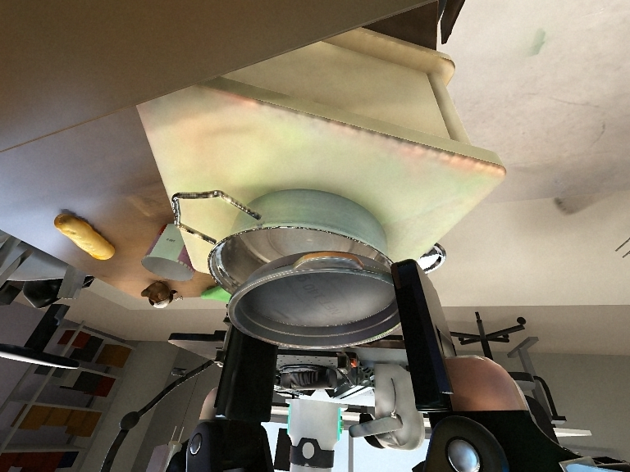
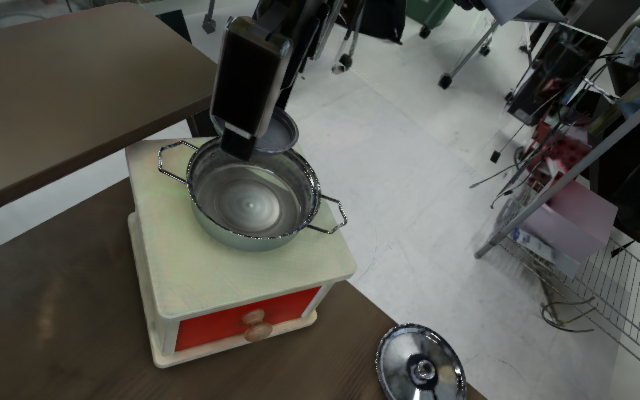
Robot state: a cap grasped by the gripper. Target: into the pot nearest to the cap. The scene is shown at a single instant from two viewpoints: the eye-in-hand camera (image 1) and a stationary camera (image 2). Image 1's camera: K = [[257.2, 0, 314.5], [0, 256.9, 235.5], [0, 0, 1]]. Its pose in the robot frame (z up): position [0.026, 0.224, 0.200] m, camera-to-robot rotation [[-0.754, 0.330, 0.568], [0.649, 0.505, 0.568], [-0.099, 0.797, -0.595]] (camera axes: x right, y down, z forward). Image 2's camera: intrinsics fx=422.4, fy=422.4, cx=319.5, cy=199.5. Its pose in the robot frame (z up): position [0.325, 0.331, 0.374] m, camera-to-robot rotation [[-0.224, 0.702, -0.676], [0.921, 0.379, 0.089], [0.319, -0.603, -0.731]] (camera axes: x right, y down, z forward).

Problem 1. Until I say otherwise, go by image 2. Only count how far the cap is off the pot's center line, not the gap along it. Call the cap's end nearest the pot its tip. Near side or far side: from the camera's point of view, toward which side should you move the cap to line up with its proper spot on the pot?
Near side

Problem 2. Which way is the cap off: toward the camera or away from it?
Away from the camera, 30.4 mm.

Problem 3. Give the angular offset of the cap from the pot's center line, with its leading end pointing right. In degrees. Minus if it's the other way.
-2

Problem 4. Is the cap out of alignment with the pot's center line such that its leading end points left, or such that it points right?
left

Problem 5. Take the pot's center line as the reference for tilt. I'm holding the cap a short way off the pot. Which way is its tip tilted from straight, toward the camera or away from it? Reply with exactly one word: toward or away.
toward

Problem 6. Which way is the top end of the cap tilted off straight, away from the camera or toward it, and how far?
Away from the camera, 8 degrees

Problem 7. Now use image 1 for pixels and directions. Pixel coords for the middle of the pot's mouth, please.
[303, 285]

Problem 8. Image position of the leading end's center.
[321, 296]

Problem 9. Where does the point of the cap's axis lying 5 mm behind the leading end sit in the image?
[321, 308]

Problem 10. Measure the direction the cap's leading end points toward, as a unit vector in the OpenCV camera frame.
[-0.02, -0.75, 0.66]

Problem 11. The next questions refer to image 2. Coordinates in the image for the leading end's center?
[252, 130]

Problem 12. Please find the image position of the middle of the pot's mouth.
[257, 181]

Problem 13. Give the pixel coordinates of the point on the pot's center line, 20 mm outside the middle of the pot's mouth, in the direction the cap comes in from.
[263, 163]

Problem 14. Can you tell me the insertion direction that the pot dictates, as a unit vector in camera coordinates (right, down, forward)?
[-0.32, 0.60, 0.73]

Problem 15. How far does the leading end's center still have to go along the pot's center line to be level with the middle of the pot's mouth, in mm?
19.0 mm

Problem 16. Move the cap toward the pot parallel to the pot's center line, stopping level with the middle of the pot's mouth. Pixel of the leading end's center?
[247, 148]

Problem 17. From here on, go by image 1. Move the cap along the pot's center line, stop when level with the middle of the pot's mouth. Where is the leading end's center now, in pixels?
[324, 255]
